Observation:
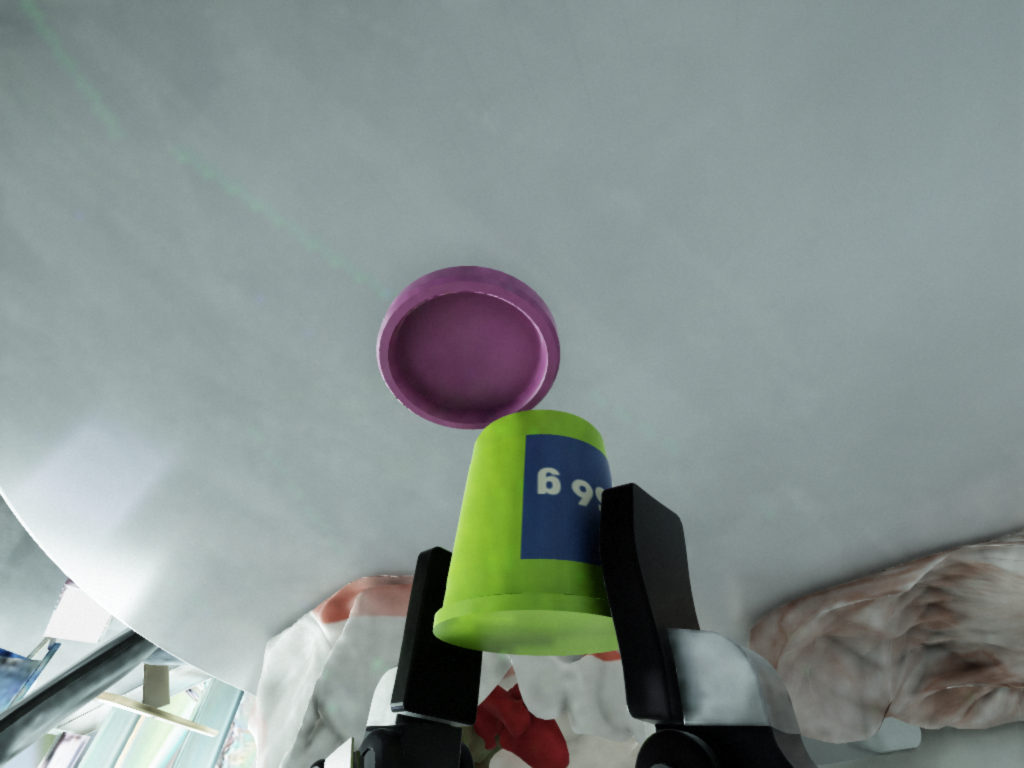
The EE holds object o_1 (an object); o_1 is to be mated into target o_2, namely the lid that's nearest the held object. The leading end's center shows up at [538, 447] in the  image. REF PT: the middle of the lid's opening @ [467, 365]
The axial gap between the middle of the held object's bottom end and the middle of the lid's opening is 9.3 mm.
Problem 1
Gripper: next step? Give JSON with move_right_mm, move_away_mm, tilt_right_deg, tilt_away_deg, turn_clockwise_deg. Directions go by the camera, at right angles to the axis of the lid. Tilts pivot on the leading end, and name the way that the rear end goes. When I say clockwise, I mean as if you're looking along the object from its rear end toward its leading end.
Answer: {"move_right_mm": -20.2, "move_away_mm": -20.9, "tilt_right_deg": 1, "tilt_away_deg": -10, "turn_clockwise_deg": 0}
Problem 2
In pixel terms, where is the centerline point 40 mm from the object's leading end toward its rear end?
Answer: [539, 603]
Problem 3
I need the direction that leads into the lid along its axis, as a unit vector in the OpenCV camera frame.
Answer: [0.02, -0.65, 0.76]
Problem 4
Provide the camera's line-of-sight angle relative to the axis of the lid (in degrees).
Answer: 38.4°
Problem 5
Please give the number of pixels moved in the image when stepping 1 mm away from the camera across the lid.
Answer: 3.0
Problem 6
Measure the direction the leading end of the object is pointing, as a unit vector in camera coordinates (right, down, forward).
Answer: [0.03, -0.77, 0.64]
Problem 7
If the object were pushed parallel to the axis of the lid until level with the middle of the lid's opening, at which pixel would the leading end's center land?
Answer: [537, 424]
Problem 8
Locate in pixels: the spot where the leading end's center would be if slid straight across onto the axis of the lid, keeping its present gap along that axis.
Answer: [464, 388]
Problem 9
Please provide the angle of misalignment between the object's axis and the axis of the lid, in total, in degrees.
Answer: 10.0°
